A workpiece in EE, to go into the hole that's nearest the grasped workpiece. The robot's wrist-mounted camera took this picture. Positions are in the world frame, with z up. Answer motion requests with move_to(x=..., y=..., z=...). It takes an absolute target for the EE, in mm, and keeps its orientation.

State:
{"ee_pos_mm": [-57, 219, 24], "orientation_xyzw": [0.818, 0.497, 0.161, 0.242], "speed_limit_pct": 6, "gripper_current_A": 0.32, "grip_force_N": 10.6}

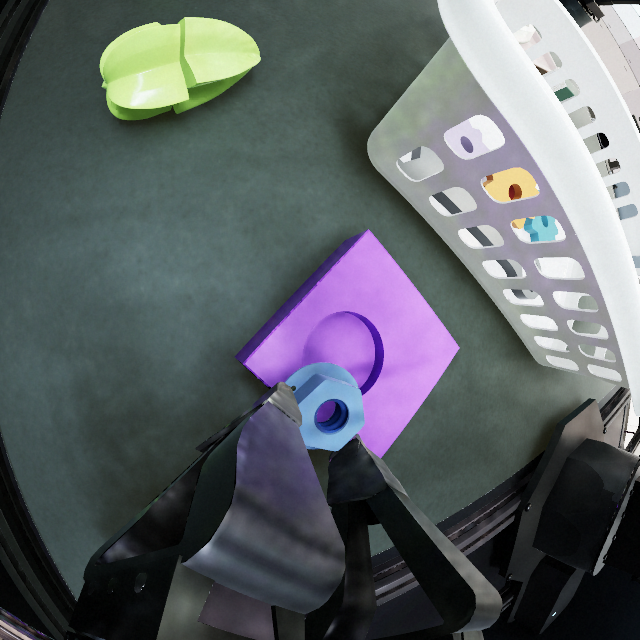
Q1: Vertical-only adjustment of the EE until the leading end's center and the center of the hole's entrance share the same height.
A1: move_to(x=-57, y=219, z=12)

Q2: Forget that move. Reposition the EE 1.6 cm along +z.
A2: move_to(x=-57, y=219, z=40)
